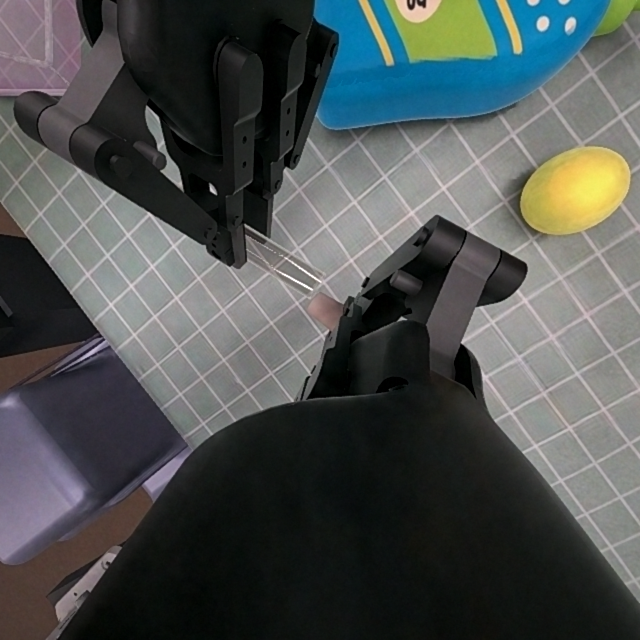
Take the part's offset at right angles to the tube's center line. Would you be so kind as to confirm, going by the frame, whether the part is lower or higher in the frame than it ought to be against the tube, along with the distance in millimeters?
Lower, 9.5 mm
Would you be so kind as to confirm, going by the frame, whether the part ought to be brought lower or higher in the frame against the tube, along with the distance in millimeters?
Higher, 9.5 mm
